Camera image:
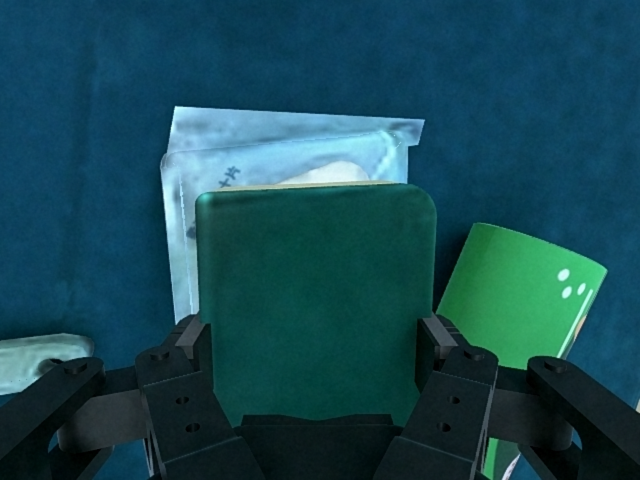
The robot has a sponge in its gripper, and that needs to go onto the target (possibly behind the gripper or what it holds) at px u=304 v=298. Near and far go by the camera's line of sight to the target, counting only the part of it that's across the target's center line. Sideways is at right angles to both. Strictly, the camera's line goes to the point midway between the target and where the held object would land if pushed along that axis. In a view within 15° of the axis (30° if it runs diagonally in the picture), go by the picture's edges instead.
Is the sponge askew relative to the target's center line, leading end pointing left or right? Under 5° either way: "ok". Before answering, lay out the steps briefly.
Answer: Leading end at (311, 312)
30 mm back along its center line: (315, 343)
If it were straight, that would be at (327, 341)
The difference has a component of 10.9 px left
At about 2.97 px/mm, that's 10.9 / 2.97 = 3.7 mm
Its back end leans asin(3.7 / 30) = 7° that way, so its leading end points right
Final answer: right
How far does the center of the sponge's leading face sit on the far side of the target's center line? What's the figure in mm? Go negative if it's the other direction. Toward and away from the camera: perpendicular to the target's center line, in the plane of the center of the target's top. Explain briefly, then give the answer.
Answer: Leading end at (311, 312), target at (304, 298)
Gap along the axis ≈ 18.2 mm
Pushed straight on, it lands at (304, 299)
Its miss has a component of 0.8 px farther from the camera
Scale that way ≈ 2.09 px/mm
Offset = 0.8 / 2.09 = 0.4 mm
Final answer: +0.4
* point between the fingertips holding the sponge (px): (315, 326)
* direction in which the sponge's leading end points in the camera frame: [-0.07, -0.17, 0.98]
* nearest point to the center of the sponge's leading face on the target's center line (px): (311, 311)
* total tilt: 7°
